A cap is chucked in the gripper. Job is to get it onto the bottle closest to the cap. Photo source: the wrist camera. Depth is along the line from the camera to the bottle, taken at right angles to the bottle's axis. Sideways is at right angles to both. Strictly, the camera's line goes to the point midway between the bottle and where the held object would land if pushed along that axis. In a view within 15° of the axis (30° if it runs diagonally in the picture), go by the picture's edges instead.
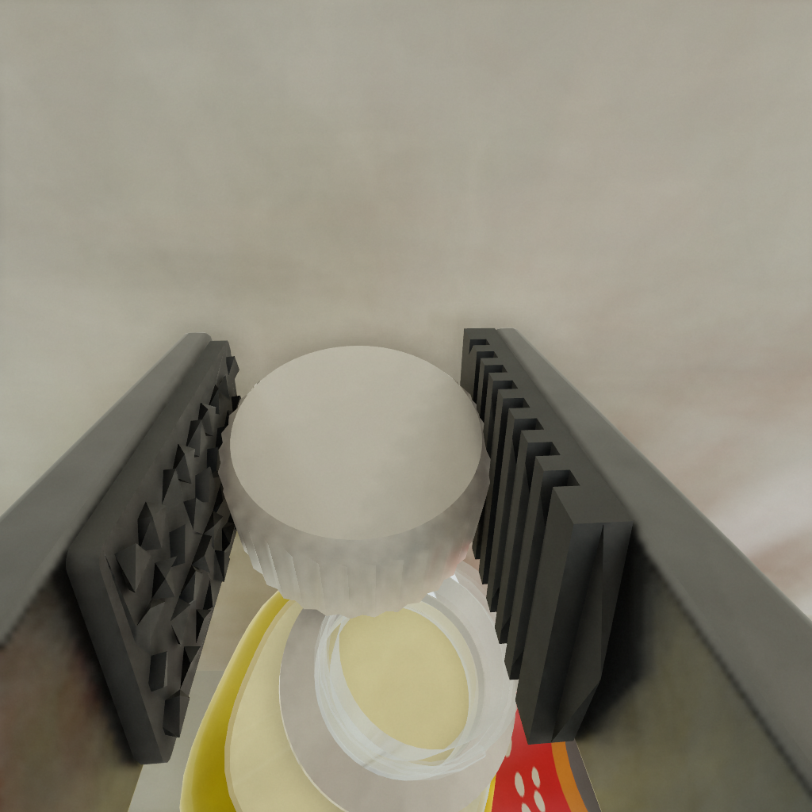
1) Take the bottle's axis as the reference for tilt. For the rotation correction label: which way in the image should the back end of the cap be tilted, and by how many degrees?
Right, 10.3°

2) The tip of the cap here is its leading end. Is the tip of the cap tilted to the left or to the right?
The tip is tilted to the right.

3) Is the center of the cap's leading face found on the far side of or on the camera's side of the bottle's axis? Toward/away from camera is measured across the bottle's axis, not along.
Far side

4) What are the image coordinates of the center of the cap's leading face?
(360, 503)

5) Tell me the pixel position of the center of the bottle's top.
(428, 643)

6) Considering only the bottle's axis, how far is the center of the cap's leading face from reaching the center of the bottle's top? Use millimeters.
5.9 mm

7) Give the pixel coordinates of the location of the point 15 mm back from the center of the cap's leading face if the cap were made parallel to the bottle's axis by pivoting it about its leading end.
(384, 433)

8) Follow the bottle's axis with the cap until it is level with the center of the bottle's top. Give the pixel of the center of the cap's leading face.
(352, 525)

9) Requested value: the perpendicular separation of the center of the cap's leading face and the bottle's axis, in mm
18.2 mm
